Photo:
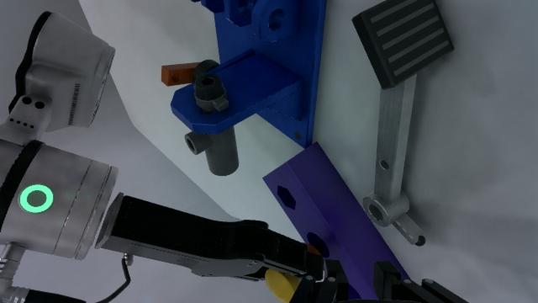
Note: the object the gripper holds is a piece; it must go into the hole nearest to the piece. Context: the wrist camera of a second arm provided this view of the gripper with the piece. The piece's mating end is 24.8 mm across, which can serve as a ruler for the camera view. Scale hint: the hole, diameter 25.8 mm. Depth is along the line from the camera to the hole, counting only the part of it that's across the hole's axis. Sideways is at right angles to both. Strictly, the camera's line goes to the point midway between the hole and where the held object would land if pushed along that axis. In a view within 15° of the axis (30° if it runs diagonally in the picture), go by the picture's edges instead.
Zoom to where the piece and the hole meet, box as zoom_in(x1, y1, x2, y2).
zoom_in(230, 163, 370, 303)
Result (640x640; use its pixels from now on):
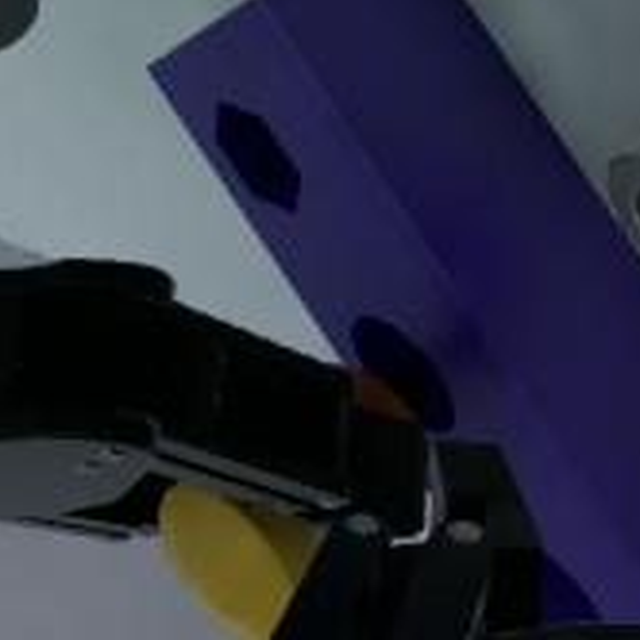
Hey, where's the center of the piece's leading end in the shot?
(412, 385)
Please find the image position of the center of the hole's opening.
(401, 374)
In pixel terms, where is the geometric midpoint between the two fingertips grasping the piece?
(351, 497)
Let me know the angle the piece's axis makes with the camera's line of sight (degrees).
52 deg
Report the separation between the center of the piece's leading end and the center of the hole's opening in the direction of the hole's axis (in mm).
4 mm
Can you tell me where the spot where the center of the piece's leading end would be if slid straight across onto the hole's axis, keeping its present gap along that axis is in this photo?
(387, 386)
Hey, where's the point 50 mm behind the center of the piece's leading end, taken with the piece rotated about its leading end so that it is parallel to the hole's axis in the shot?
(204, 568)
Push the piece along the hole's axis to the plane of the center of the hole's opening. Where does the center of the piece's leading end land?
(426, 372)
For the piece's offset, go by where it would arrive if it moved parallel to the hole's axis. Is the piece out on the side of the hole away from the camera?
No
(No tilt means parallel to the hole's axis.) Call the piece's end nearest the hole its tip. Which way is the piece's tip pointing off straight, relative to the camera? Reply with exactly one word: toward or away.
away
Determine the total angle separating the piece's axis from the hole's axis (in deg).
13 deg
